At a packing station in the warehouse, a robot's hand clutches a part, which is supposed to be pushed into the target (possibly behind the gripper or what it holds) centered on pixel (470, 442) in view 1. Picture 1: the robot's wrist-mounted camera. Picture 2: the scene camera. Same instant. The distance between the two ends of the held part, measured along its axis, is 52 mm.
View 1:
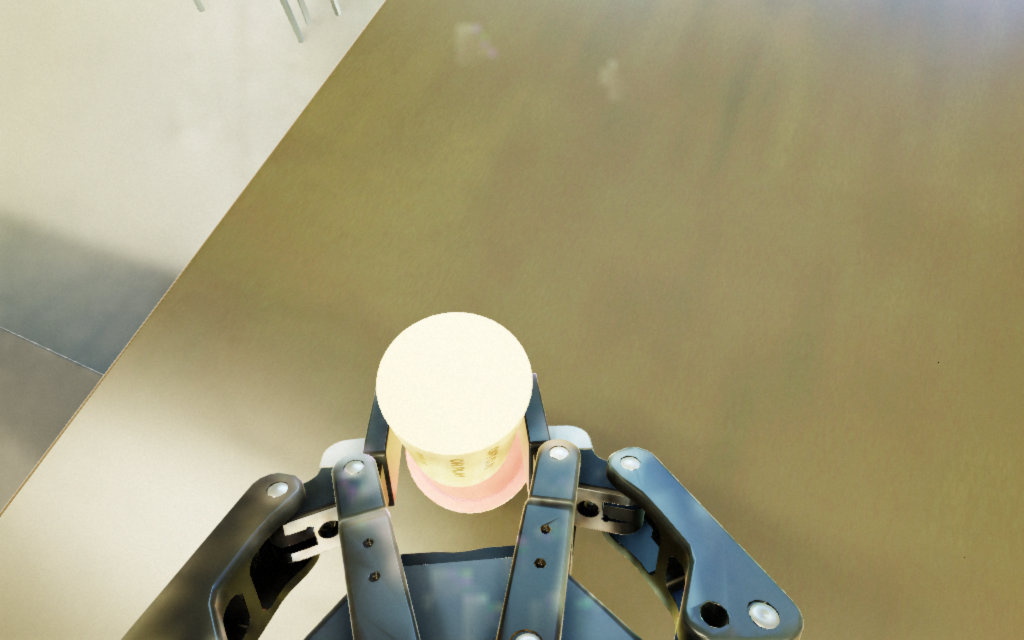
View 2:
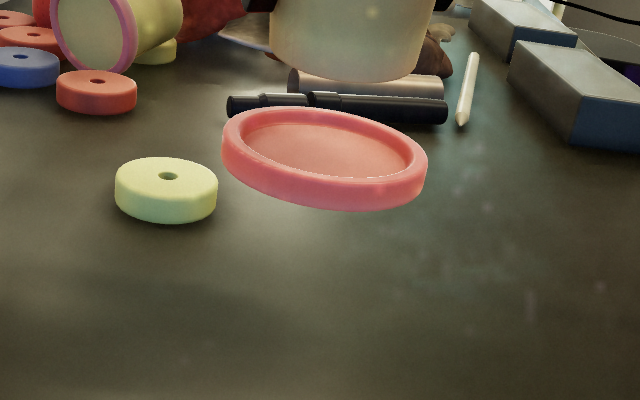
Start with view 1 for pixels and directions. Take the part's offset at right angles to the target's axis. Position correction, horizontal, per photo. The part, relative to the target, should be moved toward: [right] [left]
Right
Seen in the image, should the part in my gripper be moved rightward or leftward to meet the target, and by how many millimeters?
Rightward, 1 mm
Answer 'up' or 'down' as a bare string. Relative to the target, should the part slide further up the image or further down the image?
up
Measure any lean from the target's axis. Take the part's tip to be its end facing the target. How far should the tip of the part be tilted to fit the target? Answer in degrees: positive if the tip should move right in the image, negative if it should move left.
+4.0°
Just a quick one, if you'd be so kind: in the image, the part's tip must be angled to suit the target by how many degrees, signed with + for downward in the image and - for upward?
-7.1°
